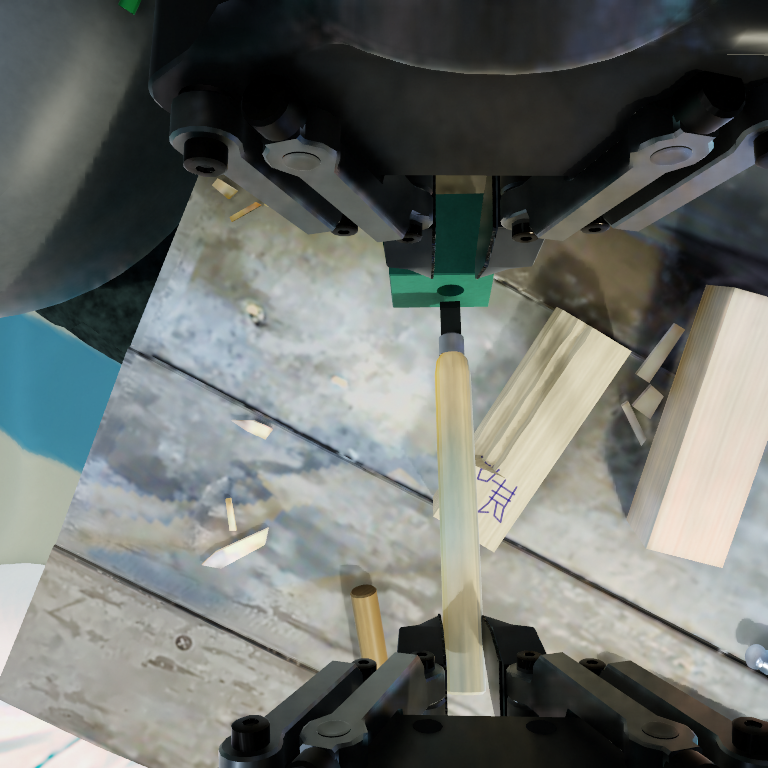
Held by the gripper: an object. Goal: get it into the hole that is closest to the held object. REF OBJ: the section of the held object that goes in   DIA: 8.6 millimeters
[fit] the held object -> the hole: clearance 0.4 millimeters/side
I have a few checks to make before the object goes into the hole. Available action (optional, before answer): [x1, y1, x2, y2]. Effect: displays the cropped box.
[390, 270, 520, 400]
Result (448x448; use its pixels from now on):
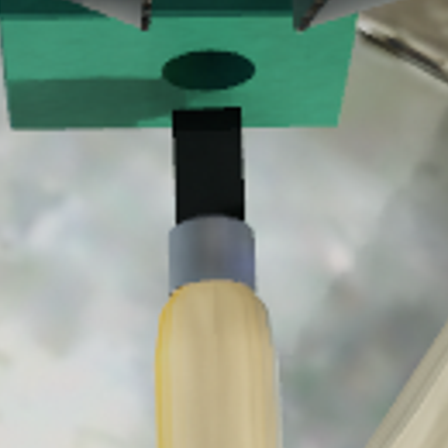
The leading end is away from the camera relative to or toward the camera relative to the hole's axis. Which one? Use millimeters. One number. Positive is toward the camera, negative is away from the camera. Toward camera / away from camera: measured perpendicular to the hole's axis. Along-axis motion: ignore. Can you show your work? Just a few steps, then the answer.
Leading end at [206, 106], hole at [208, 70]
Gap along the axis ≈ 1.7 mm
Pushed straight in, it lands at [206, 91]
Its miss has a component of 20.2 px away from the camera
Scale that way ≈ 4.35 px/mm
Offset = 20.2 / 4.35 = 4.6 mm
Answer: -4.6
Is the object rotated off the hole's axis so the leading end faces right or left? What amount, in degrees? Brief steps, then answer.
Leading end at [206, 106]
30 mm back along its center line: [217, 387]
If it were straight, that would be at [210, 386]
The difference has a component of 6.6 px right
At about 10.28 px/mm, that's 6.6 / 10.28 = 0.6 mm
Its back end leans asin(0.6 / 30) = 1° that way, so its leading end points left
Answer: left, 1 degree
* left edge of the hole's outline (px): [161, 72]
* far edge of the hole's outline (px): [208, 91]
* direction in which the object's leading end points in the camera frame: [-0.01, -0.95, 0.31]
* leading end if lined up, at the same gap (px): [208, 86]
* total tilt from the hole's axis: 1 degree
